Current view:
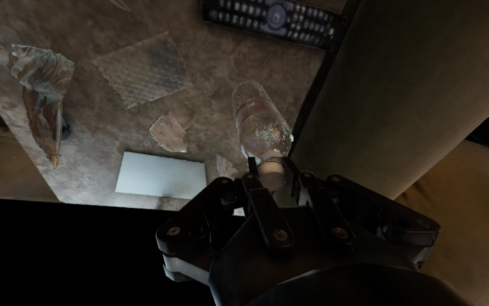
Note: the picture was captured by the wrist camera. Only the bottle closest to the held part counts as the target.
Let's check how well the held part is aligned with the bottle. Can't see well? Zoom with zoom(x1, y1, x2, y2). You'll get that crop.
zoom(210, 120, 310, 220)
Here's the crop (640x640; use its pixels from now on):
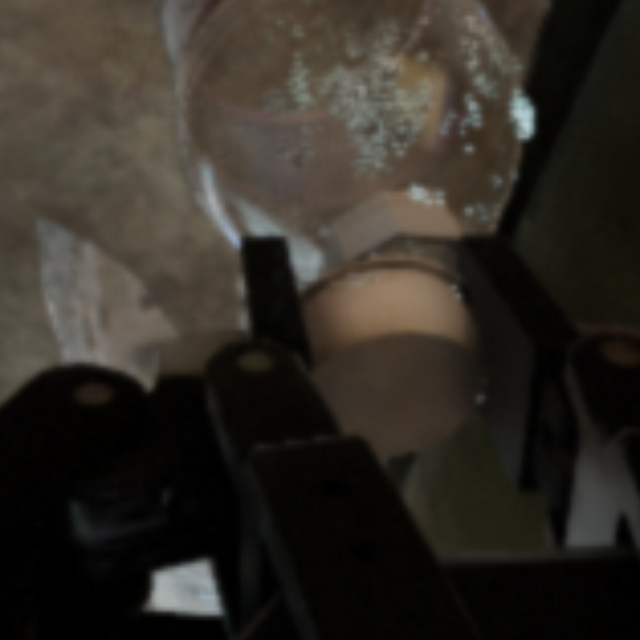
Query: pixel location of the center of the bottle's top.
(405, 291)
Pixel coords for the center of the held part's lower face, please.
(374, 329)
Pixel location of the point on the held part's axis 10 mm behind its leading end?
(389, 378)
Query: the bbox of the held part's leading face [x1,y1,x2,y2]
[274, 254, 473, 397]
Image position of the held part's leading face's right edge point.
(472, 298)
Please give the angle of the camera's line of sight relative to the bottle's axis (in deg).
45
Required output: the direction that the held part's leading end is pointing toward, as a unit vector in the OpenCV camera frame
[-0.11, -0.62, 0.78]
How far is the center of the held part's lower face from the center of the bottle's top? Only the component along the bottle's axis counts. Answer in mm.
11.5 mm
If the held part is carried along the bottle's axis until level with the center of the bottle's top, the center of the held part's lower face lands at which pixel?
(358, 279)
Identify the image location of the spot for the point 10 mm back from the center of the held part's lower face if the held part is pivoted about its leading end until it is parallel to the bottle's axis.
(390, 378)
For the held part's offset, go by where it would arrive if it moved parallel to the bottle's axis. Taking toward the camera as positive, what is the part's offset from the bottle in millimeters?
5.8 mm
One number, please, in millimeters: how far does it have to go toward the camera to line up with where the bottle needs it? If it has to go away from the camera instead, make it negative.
-5.8 mm
